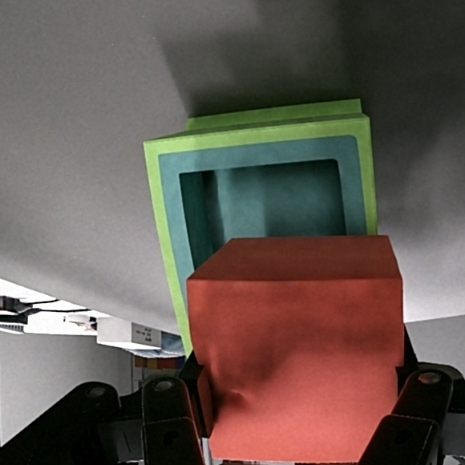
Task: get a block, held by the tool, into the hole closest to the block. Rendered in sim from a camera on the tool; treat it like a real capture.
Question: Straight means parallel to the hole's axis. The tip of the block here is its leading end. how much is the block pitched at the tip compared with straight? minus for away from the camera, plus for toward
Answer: -4.7°
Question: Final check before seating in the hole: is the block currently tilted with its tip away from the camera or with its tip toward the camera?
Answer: It is tilted with its tip 4.7° away from the camera.
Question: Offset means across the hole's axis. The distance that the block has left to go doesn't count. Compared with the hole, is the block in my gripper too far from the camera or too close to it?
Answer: It's too far from the camera.
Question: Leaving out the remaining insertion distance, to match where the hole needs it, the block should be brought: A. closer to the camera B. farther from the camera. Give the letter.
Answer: A
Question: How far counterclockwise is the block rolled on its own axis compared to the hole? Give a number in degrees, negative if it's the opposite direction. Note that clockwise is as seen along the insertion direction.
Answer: -3.4
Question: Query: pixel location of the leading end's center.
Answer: [313, 315]
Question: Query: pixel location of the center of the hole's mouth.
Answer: [266, 249]
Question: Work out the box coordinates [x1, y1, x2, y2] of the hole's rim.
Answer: [177, 157, 353, 326]
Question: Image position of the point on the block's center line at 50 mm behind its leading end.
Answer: [305, 380]
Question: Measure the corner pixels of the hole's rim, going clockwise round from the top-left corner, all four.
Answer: [177, 173], [339, 157], [353, 318], [205, 326]
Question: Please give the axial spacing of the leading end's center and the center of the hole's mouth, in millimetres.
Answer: 5.5 mm
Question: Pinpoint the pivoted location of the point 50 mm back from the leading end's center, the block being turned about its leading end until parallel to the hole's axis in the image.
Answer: [305, 391]
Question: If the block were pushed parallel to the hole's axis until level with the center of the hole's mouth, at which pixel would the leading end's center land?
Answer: [314, 309]
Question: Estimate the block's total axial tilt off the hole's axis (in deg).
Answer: 4.9°
